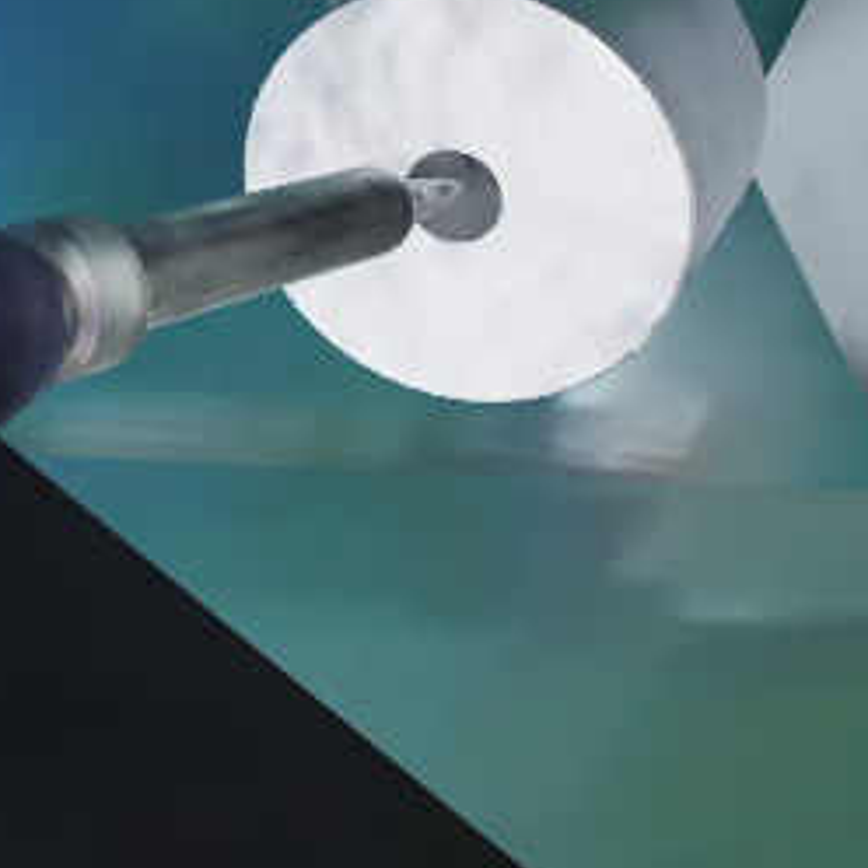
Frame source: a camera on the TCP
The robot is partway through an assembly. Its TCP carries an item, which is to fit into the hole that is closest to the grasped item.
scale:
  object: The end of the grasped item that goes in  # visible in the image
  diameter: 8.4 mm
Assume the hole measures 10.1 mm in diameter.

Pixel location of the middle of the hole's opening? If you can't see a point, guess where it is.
x=452, y=196
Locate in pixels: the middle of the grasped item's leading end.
x=461, y=185
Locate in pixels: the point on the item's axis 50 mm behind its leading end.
x=155, y=270
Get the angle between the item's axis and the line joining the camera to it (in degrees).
29°
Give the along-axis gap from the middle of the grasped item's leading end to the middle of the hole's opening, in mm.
7.6 mm
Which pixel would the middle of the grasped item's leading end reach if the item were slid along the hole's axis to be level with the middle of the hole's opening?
x=484, y=162
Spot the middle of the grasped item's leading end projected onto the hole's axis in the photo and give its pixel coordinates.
x=428, y=220
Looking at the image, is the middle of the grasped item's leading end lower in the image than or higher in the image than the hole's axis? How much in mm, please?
Higher, 4.4 mm
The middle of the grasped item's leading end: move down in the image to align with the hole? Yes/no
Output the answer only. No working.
Yes
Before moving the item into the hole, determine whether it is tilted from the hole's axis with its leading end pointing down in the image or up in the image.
Down
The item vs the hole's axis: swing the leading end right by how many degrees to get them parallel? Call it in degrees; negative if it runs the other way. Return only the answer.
-12
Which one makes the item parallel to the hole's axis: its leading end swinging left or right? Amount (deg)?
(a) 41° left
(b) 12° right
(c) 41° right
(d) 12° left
d
